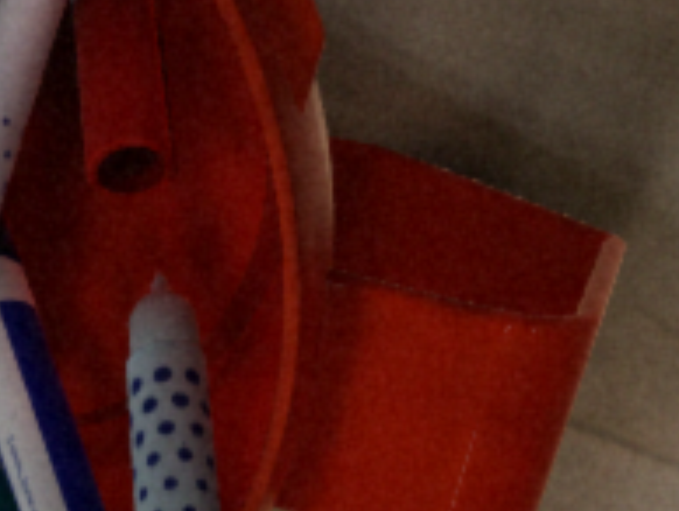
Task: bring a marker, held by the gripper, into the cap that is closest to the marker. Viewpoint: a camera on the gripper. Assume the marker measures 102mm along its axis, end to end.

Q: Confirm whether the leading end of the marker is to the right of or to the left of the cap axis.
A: right
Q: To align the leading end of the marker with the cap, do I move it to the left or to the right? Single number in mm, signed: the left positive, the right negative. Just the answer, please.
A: 2
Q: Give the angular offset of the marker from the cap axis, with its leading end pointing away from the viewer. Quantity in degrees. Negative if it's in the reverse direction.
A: 3.5
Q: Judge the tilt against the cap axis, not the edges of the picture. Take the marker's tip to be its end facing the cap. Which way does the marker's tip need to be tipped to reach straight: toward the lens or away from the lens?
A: Toward the lens, by 3.5°.
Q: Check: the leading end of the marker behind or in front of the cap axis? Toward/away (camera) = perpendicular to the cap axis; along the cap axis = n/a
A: behind
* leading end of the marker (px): (159, 273)
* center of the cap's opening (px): (130, 170)
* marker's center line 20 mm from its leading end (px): (168, 396)
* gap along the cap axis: 15 mm
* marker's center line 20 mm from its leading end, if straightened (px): (172, 401)
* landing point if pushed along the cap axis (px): (149, 180)
